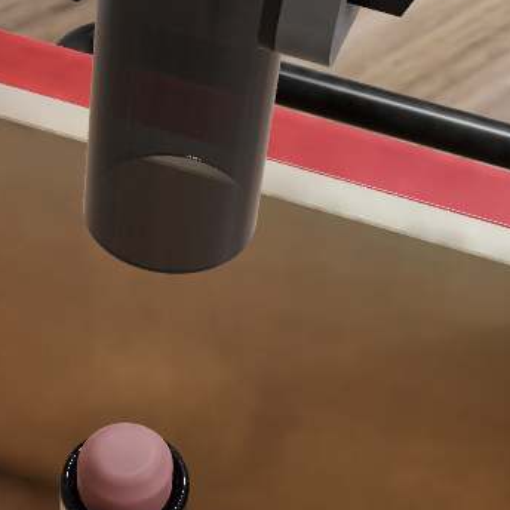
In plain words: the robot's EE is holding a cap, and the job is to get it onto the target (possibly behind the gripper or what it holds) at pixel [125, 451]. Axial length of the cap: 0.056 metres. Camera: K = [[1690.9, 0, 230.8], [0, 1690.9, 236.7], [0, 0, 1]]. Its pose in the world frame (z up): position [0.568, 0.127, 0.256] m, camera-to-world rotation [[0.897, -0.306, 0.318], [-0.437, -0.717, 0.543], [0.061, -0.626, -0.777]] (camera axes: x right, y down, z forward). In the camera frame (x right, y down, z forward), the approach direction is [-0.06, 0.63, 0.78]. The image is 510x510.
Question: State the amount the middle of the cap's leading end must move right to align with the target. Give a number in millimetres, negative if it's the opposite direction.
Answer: -4.0

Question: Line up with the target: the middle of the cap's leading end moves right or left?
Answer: left

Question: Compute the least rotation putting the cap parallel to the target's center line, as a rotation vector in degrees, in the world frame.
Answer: [5, -5, 0]

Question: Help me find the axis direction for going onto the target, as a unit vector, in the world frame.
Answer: [0.00, 0.00, -1.00]

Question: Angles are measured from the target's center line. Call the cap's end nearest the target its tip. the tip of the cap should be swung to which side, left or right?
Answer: right

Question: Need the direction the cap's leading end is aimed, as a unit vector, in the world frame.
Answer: [-0.09, -0.09, -0.99]

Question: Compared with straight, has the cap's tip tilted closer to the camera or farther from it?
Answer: Closer to the camera.

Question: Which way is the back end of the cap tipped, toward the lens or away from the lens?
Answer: Away from the lens

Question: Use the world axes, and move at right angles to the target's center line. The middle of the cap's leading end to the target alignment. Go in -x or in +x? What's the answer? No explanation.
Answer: -x

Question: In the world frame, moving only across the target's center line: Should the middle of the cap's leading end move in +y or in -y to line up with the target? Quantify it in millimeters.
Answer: -y, 6.0 mm

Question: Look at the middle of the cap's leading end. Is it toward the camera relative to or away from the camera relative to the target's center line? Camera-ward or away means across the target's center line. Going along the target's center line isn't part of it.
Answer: away

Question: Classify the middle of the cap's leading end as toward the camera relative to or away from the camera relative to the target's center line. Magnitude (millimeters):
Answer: away, 8.6 mm
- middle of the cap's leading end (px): [170, 212]
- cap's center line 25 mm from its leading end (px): [190, 25]
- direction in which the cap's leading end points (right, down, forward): [-0.10, 0.71, 0.69]
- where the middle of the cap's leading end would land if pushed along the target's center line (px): [160, 392]
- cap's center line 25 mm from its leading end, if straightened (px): [178, 45]
